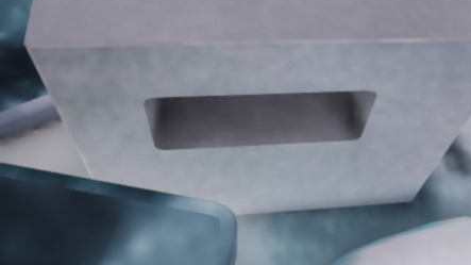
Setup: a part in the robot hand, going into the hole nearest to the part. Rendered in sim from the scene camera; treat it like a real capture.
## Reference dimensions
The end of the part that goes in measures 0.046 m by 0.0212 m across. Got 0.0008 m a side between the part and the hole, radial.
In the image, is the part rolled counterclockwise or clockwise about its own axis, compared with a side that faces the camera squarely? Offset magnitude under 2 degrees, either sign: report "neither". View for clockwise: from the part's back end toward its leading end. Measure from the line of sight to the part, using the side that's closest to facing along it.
Counterclockwise

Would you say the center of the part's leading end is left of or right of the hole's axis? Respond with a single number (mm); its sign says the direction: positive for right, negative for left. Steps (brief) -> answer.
Leading end at [112, 196], hole at [263, 121]
Gap along the axis ≈ 19.8 mm
Pushed straight in, it lands at [121, 98]
Its miss has a component of 141.7 px left
Scale that way ≈ 5.02 px/mm
Offset = 141.7 / 5.02 = 28.2 mm
=> -28.2

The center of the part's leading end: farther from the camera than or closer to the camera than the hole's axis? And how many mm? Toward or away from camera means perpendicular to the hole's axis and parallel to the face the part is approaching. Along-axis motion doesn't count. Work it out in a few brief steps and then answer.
Leading end at [112, 196], hole at [263, 121]
Gap along the axis ≈ 19.8 mm
Pushed straight in, it lands at [121, 98]
Its miss has a component of 24.9 px closer to the camera
Scale that way ≈ 2.45 px/mm
Offset = 24.9 / 2.45 = 10.2 mm
=> 10.2 mm closer

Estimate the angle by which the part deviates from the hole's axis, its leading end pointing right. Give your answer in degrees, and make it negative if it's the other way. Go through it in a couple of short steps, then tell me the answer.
Leading end at [112, 196]
10 mm back along its center line: [92, 254]
If it were straight, that would be at [107, 254]
The difference has a component of 16.5 px left
At about 6.55 px/mm, that's 16.5 / 6.55 = 2.5 mm
Its back end leans asin(2.5 / 10) = 14° that way, so its leading end points right
=> 14

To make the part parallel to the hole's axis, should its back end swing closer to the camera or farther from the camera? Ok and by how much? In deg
7 degrees closer
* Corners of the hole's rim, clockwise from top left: [142, 98], [379, 90], [359, 140], [155, 150]
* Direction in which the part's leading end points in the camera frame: [0.14, -0.86, 0.49]
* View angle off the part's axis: 77 degrees
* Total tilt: 16 degrees
